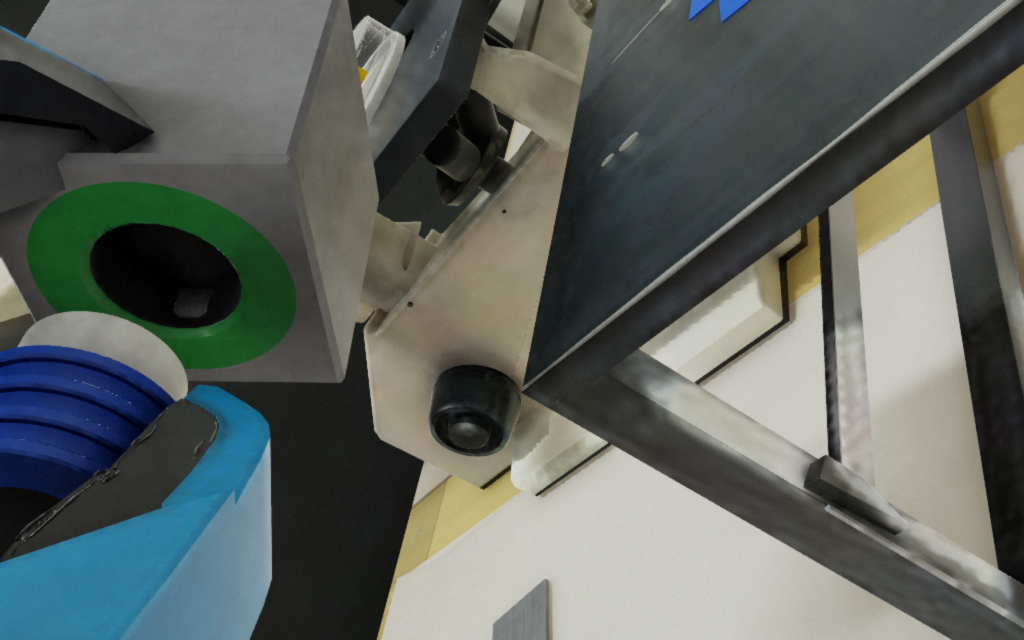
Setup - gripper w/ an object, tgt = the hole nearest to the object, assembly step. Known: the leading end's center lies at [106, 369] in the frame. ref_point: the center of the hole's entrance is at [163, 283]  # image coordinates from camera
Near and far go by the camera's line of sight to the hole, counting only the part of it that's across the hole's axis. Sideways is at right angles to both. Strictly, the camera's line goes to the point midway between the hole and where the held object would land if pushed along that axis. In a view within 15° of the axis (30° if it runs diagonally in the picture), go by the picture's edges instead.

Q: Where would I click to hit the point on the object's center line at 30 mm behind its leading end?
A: [51, 490]
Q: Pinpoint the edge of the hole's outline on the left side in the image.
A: [83, 255]
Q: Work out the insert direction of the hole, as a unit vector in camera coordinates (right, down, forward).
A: [0.03, -0.73, 0.68]
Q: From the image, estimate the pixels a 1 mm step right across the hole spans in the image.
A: 4.8
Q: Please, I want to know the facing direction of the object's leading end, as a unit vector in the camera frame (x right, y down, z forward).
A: [0.03, -0.67, 0.74]
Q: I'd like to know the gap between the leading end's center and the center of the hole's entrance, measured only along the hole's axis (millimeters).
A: 30.7 mm
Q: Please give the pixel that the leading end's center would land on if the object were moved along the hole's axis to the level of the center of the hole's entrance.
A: [147, 260]
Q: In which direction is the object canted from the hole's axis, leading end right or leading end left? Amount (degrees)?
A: Right, 2.5°
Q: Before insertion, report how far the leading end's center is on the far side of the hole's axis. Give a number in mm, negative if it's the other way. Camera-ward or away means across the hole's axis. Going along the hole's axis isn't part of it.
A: -5.5
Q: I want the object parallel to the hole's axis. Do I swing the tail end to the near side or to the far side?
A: Far side
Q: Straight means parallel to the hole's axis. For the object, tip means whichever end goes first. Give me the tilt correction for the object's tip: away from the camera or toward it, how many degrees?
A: Toward the camera, 4.7°
